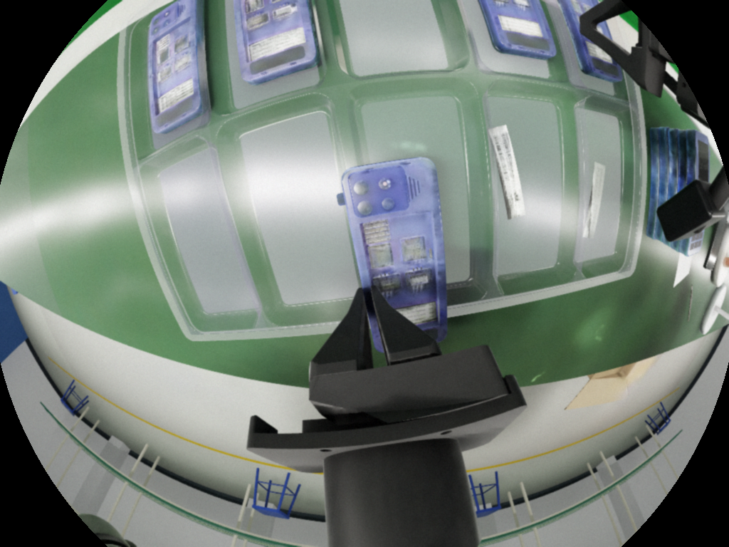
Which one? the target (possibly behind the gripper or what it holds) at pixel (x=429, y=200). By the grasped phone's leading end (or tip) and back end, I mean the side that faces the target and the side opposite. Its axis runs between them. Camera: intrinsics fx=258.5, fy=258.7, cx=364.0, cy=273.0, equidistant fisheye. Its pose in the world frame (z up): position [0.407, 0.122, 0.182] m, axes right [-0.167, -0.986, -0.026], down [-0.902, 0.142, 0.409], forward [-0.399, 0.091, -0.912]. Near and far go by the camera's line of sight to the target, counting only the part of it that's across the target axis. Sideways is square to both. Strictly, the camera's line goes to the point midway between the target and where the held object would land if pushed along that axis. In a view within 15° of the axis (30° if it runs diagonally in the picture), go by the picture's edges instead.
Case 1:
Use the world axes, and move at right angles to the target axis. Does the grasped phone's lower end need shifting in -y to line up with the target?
yes

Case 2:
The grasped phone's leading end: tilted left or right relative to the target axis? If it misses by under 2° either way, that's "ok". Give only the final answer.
left

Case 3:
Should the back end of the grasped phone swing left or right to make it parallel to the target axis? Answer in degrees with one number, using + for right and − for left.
-3

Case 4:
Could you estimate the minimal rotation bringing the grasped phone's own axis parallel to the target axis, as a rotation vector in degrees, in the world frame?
[-4, 0, 0]

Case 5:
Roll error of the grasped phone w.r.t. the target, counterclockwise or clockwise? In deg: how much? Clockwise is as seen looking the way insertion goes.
1° counterclockwise

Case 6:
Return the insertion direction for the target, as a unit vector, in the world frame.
[0.00, 0.00, -1.00]

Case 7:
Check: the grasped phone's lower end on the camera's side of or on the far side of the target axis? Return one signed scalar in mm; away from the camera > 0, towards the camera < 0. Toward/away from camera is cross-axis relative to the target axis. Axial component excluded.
23.4

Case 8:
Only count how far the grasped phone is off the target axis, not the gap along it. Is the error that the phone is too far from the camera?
Yes

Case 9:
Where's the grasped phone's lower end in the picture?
[396, 261]

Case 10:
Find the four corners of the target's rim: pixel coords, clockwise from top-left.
[342, 87], [474, 77], [488, 299], [382, 316]

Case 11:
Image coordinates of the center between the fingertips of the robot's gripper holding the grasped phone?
[367, 293]

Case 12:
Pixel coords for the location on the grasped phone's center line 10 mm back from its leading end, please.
[398, 267]

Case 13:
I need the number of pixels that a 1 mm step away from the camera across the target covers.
1.6

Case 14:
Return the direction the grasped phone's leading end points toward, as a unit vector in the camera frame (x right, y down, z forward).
[-0.03, -0.40, 0.92]

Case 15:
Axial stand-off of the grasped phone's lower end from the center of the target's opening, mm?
Can't tell exactly when looking along the axis: about 0 to 7 mm. A look from the side would settle it.

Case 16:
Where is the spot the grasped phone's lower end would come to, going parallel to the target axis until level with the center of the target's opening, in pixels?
[396, 260]
